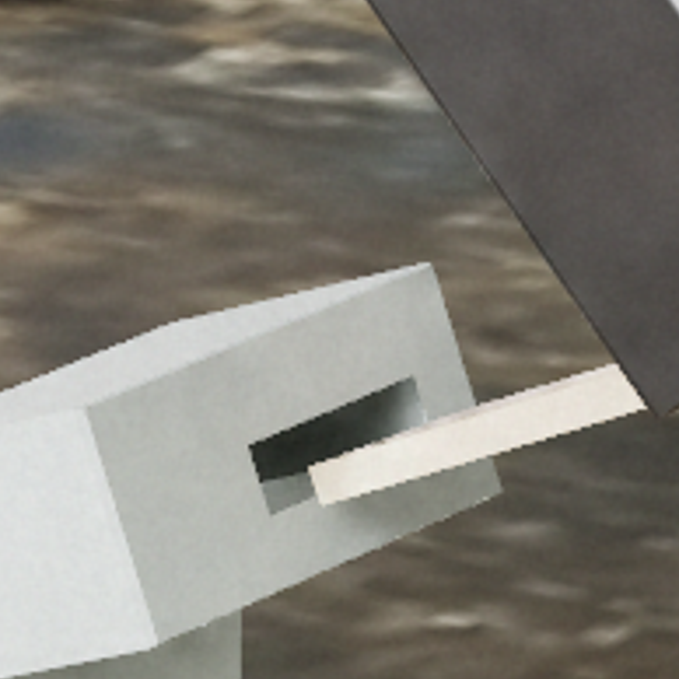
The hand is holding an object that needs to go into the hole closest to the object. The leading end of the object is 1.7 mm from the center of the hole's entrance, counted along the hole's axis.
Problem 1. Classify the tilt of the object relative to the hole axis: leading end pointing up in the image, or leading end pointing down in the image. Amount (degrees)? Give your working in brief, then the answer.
Leading end at (386, 459)
20 mm back along its center line: (604, 393)
If it were straight, that would be at (608, 411)
The difference has a component of 18.8 px up in the image
At about 15.27 px/mm, that's 18.8 / 15.27 = 1.2 mm
Its rear end leans asin(1.2 / 20) = 3° that way, so its leading end points down in the image
So: down, 3°
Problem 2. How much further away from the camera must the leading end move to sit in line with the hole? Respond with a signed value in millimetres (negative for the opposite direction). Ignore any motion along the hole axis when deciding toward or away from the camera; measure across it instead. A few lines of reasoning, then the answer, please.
Leading end at (386, 459), hole at (342, 445)
Gap along the axis ≈ 1.7 mm
Pushed straight in, it lands at (368, 463)
Its miss has a component of 21.3 px away from the camera
Scale that way ≈ 10.13 px/mm
Offset = 21.3 / 10.13 = 2.1 mm
So: -2.1
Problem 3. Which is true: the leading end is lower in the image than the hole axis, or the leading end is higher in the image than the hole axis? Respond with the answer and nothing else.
lower
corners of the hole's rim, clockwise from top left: (247, 445), (413, 375), (435, 444), (269, 516)
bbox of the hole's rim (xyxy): [247, 375, 435, 516]
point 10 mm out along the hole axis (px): (451, 421)
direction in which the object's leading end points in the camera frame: [-0.64, 0.19, 0.74]
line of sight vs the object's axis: 48°
